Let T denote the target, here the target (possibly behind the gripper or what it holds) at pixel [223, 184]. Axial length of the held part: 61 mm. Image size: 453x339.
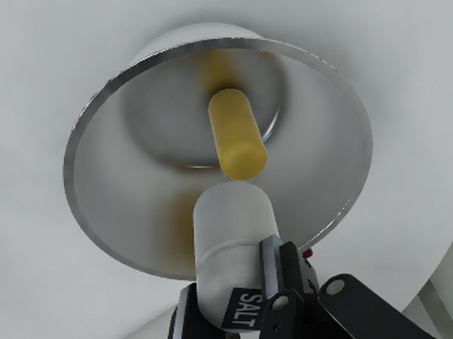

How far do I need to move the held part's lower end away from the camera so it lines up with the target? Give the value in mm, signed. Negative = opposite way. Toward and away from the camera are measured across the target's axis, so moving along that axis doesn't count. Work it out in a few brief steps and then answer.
Leading end at (232, 210), target at (223, 184)
Gap along the axis ≈ 11.6 mm
Pushed straight in, it lands at (228, 193)
Its miss has a component of 10.5 px further from the camera
Scale that way ≈ 1.51 px/mm
Offset = 10.5 / 1.51 = 7.0 mm
So: -7.0

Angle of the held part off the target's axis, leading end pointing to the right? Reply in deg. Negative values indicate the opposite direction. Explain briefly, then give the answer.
Leading end at (232, 210)
50 mm back along its center line: (244, 290)
If it were straight, that would be at (254, 297)
The difference has a component of 8.2 px to the left
At about 2.52 px/mm, that's 8.2 / 2.52 = 3.3 mm
Its back end leans asin(3.3 / 50) = 4° that way, so its leading end points to the right
So: 4

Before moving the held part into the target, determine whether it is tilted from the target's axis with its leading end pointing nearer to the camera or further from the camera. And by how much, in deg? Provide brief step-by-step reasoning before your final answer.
If it were straight, the held part would be seen about 46° from end-on
It's seen about 39° from end-on
Its back end leans 46 - 39 = 7° nearer to the camera, so its leading end points further from the camera
So: further, 7 degrees
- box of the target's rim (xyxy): [74, 49, 362, 276]
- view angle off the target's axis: 43 degrees
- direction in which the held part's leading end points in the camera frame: [-0.21, -0.53, 0.82]
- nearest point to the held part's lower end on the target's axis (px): (227, 201)
